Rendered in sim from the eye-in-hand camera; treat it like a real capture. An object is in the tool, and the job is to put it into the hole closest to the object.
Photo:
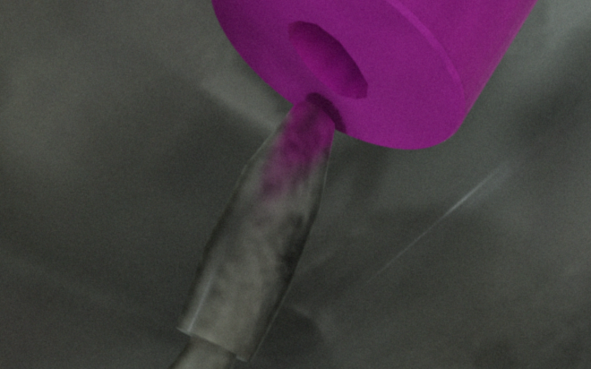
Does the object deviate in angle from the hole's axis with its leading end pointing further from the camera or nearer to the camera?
further
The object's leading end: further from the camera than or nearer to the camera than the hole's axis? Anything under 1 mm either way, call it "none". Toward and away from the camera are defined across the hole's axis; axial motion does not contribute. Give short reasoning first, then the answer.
Leading end at (315, 115), hole at (328, 62)
Gap along the axis ≈ 2.9 mm
Pushed straight in, it lands at (326, 99)
Its miss has a component of 31.6 px further from the camera
Scale that way ≈ 3.39 px/mm
Offset = 31.6 / 3.39 = 9.3 mm
Final answer: further
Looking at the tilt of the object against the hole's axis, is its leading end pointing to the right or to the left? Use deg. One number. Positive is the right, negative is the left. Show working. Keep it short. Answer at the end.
Leading end at (315, 115)
30 mm back along its center line: (228, 314)
If it were straight, that would be at (196, 297)
The difference has a component of 36.0 px to the right
At about 7.66 px/mm, that's 36.0 / 7.66 = 4.7 mm
Its tail end leans asin(4.7 / 30) = 9° that way, so its leading end points to the left
Final answer: -9
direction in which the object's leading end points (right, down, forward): [0.40, -0.90, 0.19]
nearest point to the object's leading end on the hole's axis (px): (316, 80)
